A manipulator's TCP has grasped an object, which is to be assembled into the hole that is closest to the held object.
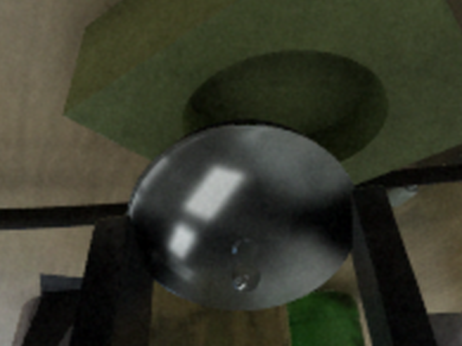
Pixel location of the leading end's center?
[244, 205]
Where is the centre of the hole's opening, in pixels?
[286, 125]
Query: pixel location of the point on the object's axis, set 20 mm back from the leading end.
[245, 270]
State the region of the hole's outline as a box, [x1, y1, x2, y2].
[181, 50, 388, 177]
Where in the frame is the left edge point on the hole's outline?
[183, 135]
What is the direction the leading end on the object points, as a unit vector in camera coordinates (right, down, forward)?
[-0.06, -0.43, 0.90]
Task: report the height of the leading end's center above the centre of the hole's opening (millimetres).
22.5 mm
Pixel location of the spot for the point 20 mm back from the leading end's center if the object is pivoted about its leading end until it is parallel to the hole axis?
[250, 294]
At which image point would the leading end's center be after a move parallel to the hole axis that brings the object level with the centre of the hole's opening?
[240, 128]
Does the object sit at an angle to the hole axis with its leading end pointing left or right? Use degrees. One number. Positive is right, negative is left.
0
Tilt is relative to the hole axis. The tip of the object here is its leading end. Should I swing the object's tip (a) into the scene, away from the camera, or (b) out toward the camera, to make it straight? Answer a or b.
b
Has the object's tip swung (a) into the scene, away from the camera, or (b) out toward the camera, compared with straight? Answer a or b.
a
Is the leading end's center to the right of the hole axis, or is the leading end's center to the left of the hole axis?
Left
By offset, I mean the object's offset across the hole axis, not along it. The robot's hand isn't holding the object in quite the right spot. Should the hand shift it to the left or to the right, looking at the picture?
It should shift it to the right.
